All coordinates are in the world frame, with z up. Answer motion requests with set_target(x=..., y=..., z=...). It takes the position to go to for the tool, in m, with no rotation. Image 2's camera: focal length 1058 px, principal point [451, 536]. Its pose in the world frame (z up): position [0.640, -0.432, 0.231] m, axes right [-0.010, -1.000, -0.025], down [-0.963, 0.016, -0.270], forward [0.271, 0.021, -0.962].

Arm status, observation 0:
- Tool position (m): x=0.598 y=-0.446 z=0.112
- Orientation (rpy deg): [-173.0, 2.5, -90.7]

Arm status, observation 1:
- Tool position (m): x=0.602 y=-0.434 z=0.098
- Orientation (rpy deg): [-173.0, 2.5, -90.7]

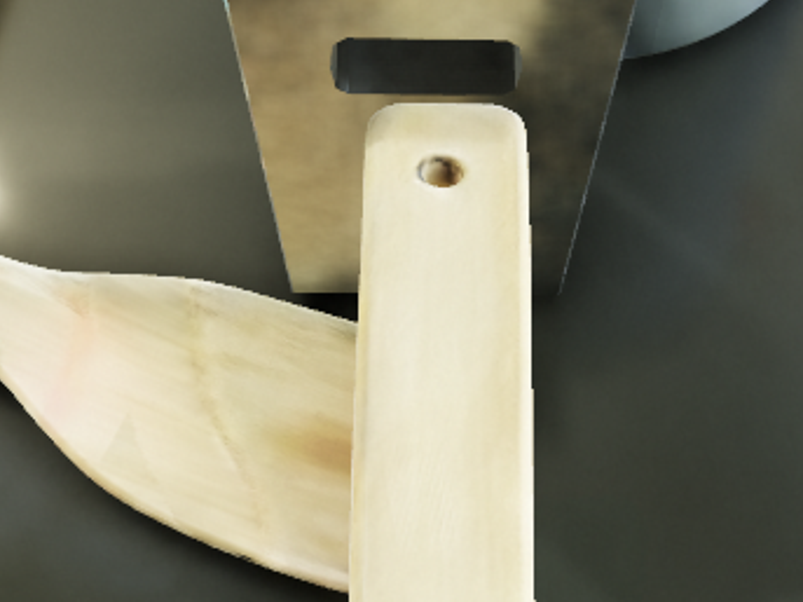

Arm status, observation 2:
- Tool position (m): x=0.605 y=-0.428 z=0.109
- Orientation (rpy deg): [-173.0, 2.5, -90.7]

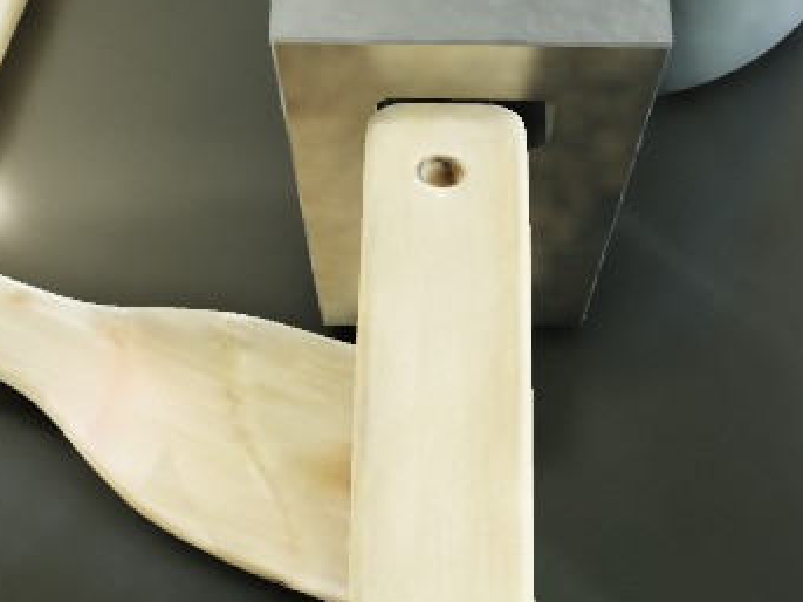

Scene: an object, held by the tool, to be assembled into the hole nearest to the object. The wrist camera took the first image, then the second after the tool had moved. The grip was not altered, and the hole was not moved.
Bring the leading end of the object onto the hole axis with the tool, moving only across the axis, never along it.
set_target(x=0.605, y=-0.431, z=0.104)

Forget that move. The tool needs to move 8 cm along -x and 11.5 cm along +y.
set_target(x=0.525, y=-0.313, z=0.109)

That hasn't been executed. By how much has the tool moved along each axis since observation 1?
x=0.003 y=0.006 z=0.011

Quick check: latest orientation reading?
[-173.0, 2.5, -90.7]
